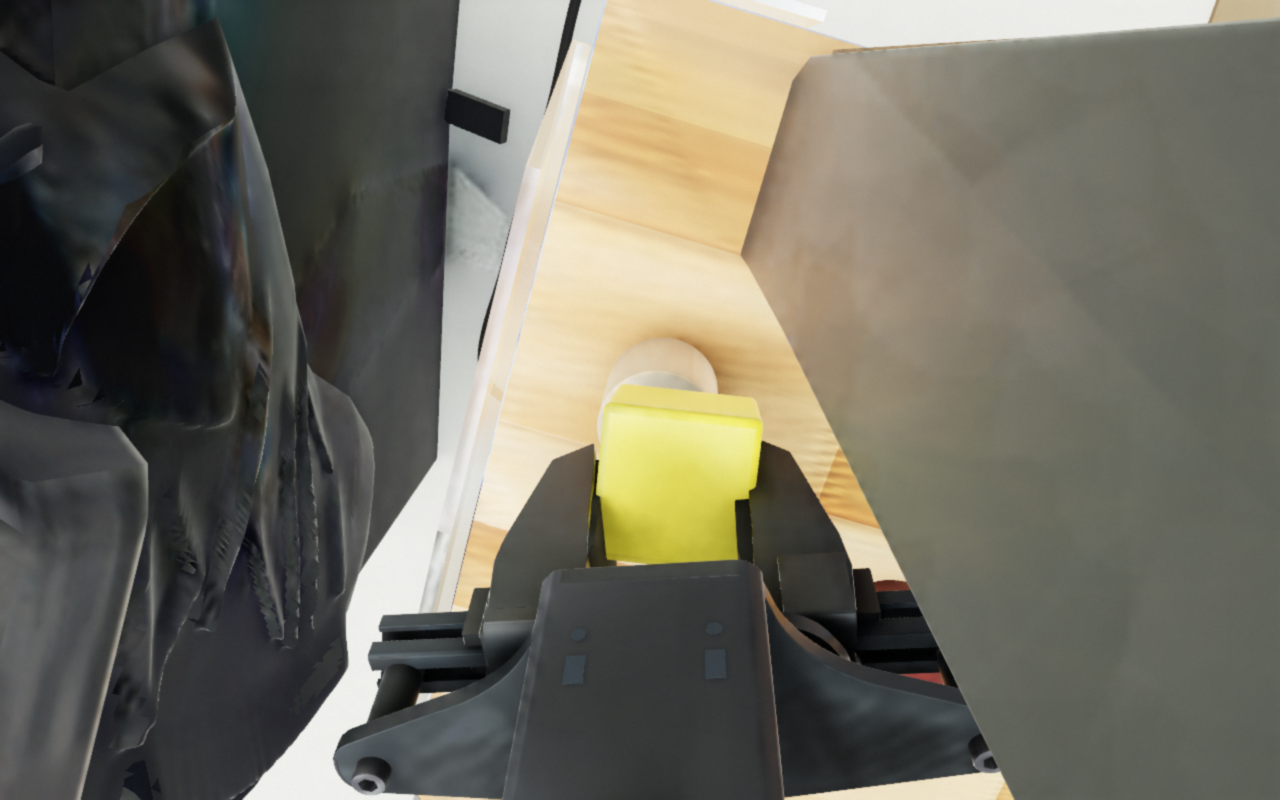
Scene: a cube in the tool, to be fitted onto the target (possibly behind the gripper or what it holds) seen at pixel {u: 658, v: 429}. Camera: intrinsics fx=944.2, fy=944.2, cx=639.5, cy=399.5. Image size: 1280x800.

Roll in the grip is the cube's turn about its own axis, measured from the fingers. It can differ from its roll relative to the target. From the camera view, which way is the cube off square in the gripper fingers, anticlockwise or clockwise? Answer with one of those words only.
clockwise

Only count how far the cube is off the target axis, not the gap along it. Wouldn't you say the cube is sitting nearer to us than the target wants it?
Yes

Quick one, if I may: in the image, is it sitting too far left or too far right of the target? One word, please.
right

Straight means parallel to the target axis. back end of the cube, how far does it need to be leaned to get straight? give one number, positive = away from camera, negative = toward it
+10.1°

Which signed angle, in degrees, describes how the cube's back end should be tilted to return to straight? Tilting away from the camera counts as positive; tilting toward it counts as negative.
+10.1°

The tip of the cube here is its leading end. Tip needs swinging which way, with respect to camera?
Toward the camera.

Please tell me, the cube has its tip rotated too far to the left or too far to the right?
Too far to the right.
